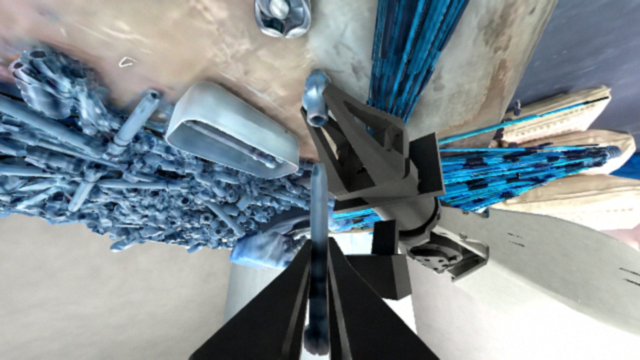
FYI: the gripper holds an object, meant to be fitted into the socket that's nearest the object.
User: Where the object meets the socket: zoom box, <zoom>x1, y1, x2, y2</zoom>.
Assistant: <zoom>240, 90, 380, 230</zoom>
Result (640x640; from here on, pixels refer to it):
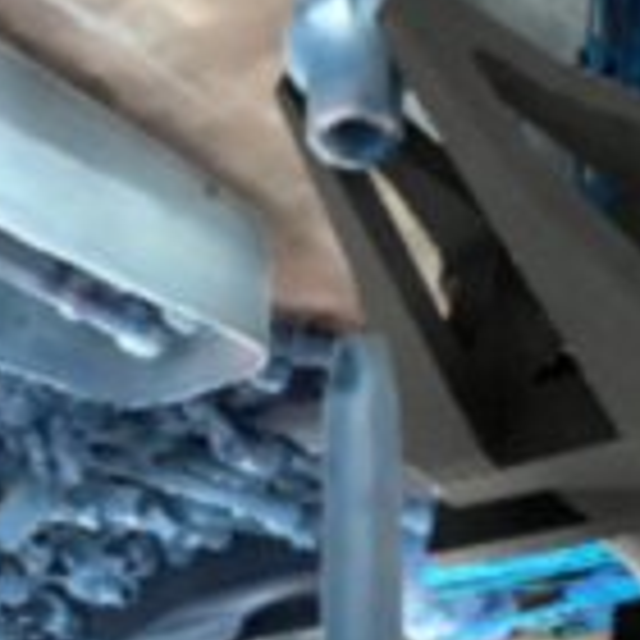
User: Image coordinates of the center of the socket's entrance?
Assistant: [355, 140]
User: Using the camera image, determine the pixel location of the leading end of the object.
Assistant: [360, 340]
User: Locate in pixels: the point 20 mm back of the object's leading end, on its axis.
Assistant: [361, 482]
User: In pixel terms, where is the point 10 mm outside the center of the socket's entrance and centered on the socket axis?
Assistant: [356, 195]
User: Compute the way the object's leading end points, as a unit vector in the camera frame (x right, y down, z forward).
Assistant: [-0.01, -0.98, 0.22]
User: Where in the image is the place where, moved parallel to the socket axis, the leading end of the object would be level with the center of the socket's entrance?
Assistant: [358, 138]
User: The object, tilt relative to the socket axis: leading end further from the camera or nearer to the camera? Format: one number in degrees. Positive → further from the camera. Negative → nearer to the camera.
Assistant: -8.2
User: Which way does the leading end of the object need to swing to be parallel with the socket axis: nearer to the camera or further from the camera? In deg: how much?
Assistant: 8.2 degrees further
